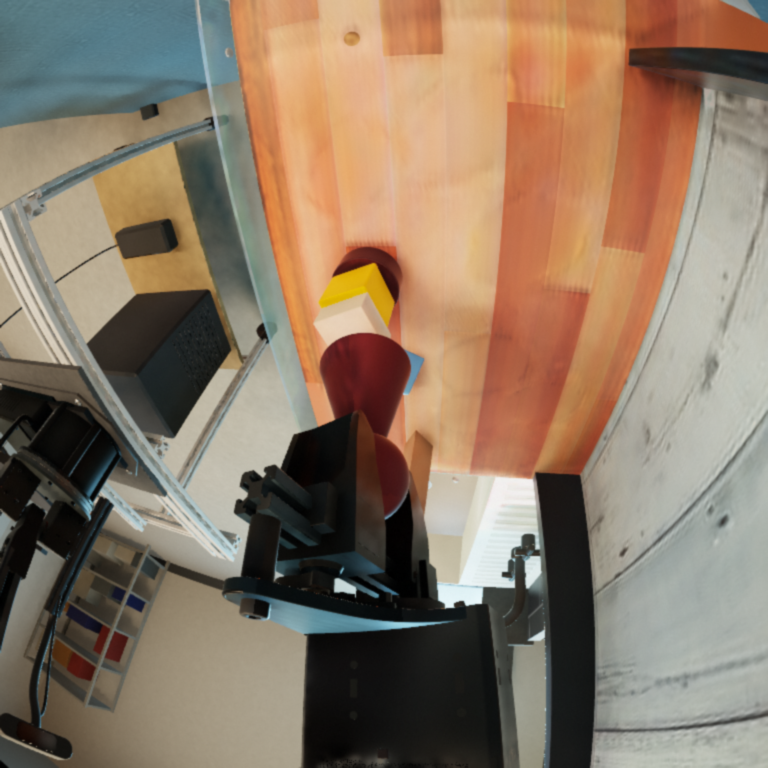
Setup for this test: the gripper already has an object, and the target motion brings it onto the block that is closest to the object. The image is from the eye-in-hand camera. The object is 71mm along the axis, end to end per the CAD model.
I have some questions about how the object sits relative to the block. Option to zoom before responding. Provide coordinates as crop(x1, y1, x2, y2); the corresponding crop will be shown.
crop(250, 210, 470, 430)
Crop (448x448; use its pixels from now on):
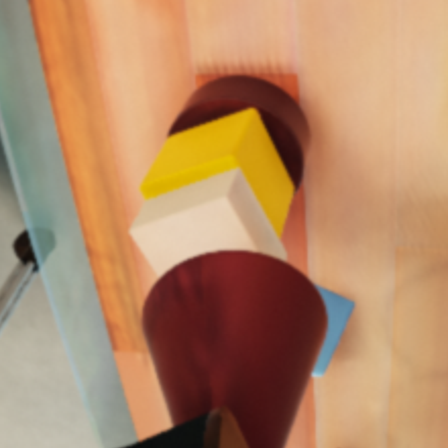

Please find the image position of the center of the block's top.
[203, 259]

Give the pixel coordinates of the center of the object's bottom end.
[234, 321]

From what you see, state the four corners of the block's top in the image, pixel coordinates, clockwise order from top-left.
[126, 230], [227, 195], [280, 288], [182, 315]

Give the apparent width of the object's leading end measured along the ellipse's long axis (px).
185

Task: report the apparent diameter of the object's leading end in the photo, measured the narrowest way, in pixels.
137

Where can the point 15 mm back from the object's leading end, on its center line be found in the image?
[233, 371]

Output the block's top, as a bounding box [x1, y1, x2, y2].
[126, 195, 280, 315]

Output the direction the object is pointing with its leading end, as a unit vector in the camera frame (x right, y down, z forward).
[-0.02, -0.70, 0.71]

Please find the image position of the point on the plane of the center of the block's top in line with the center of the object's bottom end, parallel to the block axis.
[258, 247]

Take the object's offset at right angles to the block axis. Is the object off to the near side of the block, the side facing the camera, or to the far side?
near

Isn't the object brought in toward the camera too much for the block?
Yes

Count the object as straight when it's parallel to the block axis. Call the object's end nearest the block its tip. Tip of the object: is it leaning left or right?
Left.

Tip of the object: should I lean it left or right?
Right.
